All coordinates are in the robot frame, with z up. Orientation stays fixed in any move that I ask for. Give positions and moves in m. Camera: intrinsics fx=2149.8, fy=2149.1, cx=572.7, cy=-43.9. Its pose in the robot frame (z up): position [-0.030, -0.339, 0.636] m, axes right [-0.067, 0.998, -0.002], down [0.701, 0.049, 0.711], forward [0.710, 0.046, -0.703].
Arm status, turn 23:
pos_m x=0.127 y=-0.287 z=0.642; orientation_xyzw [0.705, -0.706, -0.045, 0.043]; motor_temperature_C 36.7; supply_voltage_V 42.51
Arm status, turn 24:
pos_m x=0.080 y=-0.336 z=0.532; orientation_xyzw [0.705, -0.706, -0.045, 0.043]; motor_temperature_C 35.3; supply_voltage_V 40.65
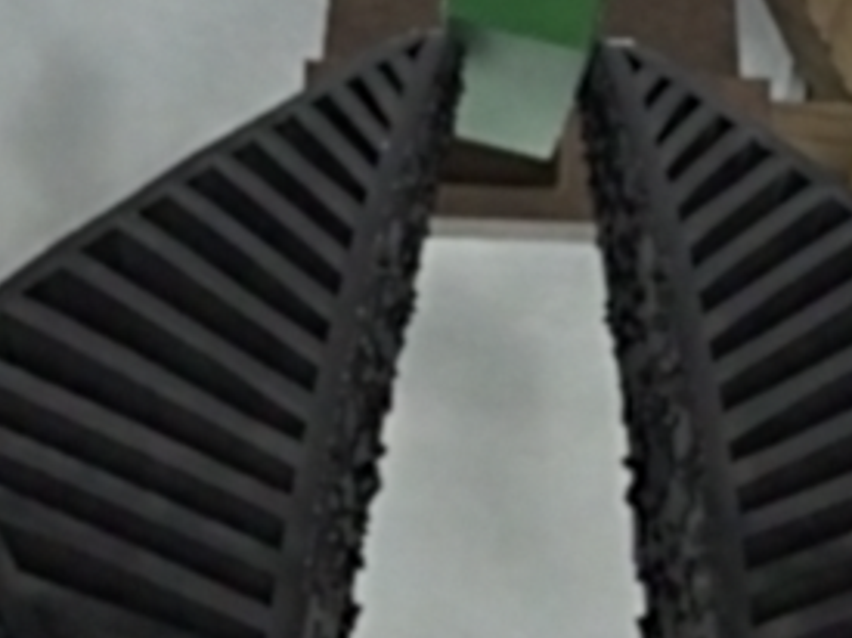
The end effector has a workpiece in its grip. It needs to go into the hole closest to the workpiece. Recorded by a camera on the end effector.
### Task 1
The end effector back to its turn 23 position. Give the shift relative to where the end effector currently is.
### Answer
x=0.047 y=0.049 z=0.110

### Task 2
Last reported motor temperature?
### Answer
35.3 C
